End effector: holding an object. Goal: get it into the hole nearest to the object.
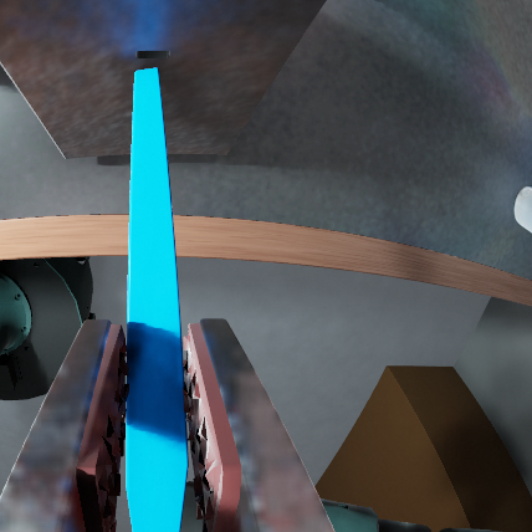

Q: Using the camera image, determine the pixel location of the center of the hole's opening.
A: (152, 54)

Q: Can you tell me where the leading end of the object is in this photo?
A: (146, 70)

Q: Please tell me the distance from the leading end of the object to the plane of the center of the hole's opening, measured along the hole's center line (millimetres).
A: 3.4 mm

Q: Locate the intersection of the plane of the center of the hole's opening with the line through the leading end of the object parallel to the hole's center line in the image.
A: (146, 60)

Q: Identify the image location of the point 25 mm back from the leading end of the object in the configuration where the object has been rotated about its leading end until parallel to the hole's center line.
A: (149, 154)

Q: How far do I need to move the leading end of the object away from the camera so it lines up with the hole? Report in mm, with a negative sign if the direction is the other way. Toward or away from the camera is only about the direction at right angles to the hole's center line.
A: -2.9

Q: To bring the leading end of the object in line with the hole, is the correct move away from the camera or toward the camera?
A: toward

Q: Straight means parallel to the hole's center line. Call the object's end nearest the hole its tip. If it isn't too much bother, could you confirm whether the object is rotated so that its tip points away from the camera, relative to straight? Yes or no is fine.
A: Yes

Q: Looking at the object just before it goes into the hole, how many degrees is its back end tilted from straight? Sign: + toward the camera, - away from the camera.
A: +10°
